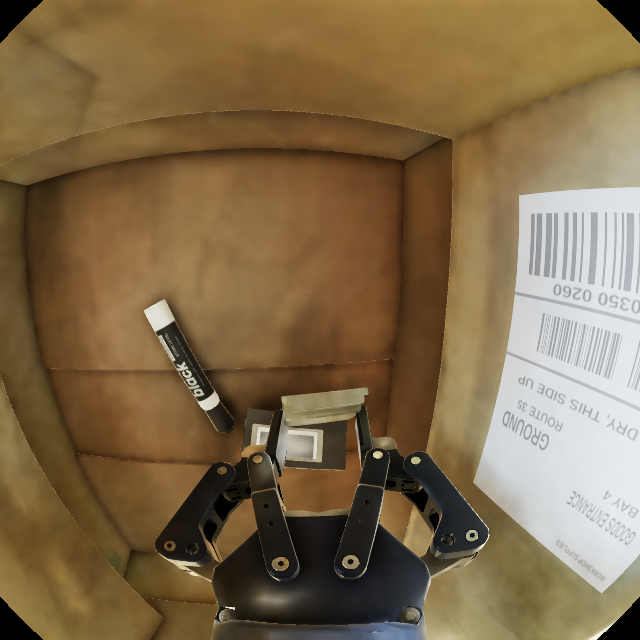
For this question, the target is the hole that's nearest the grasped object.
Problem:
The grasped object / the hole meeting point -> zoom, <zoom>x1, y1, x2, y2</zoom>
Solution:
<zoom>230, 310, 400, 480</zoom>
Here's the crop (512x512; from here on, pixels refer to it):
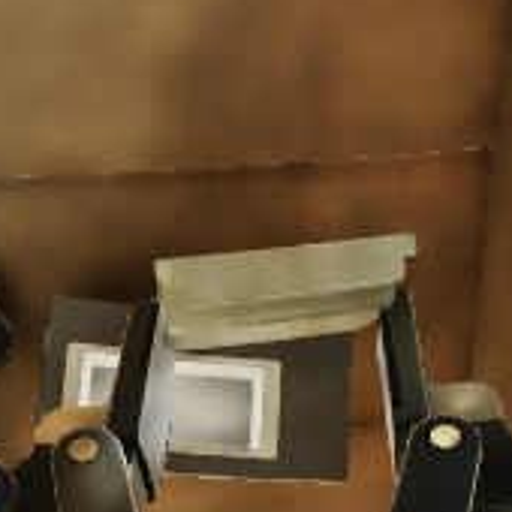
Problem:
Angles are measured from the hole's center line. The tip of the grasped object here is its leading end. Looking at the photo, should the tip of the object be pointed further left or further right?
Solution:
It should be pointed further right.
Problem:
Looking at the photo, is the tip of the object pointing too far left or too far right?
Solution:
It's pointing too far left.
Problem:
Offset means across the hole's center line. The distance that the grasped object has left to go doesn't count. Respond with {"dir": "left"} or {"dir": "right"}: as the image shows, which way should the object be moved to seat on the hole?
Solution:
{"dir": "left"}
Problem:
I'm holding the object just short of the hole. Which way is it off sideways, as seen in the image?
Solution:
Right.
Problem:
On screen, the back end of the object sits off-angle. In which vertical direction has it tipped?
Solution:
Down
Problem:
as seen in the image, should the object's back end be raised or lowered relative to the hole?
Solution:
it should be raised.
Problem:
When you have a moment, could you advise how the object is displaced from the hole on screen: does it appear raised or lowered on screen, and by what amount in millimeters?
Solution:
Raised, 20 mm
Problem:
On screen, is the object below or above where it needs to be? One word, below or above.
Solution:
above
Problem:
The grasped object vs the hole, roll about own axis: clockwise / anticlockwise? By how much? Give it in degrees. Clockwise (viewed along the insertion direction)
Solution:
11° anticlockwise
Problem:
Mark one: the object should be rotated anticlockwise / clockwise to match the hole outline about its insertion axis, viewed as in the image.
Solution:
clockwise
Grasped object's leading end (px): (259, 295)
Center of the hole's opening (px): (171, 401)
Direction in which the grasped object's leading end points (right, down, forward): [-0.17, 0.26, 0.95]
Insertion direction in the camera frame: [-0.12, 0.50, 0.86]
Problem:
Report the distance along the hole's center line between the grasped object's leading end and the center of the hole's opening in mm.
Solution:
Hard to tell from nearly end-on: roughly 22 to 45 mm. A side view would help.
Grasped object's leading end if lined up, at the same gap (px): (173, 384)
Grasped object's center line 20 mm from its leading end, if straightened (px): (271, 272)
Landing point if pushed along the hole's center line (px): (244, 327)
